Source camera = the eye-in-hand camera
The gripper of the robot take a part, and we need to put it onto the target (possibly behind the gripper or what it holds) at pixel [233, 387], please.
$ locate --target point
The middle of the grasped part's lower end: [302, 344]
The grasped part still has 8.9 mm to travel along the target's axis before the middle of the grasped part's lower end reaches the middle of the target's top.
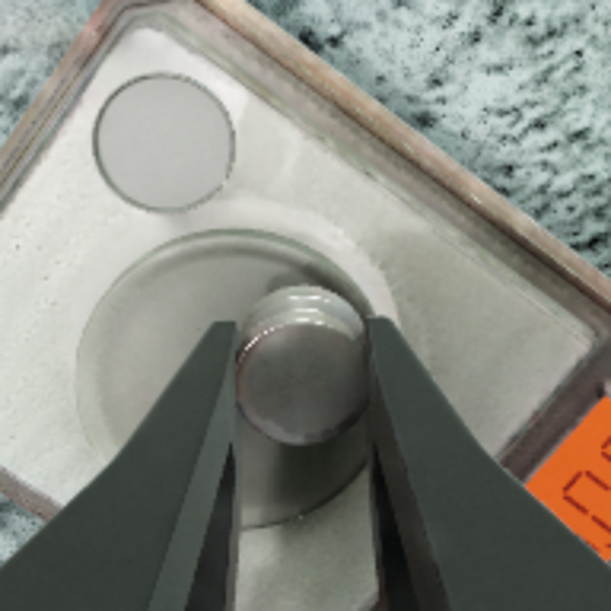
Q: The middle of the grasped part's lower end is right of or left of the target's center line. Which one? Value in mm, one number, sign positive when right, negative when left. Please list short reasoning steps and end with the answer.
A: Leading end at [302, 344], target at [233, 387]
Gap along the axis ≈ 8.9 mm
Pushed straight on, it lands at [303, 319]
Its miss has a component of 60.9 px right
Scale that way ≈ 7.04 px/mm
Offset = 60.9 / 7.04 = 8.7 mm
=> 8.7
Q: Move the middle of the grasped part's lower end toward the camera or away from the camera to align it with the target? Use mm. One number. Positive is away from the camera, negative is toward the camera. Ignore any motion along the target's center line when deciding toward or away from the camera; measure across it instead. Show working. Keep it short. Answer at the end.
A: Leading end at [302, 344], target at [233, 387]
Gap along the axis ≈ 8.9 mm
Pushed straight on, it lands at [303, 319]
Its miss has a component of 75.1 px toward the camera
Scale that way ≈ 6.58 px/mm
Offset = 75.1 / 6.58 = 11.4 mm
=> 11.4
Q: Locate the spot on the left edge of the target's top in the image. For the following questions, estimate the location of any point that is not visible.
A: [73, 370]
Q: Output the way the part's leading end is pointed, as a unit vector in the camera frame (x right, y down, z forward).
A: [-0.01, -0.28, 0.96]
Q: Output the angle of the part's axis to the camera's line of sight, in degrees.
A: 26
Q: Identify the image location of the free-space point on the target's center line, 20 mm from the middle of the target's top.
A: [219, 460]
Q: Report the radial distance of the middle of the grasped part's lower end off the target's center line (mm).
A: 14.3
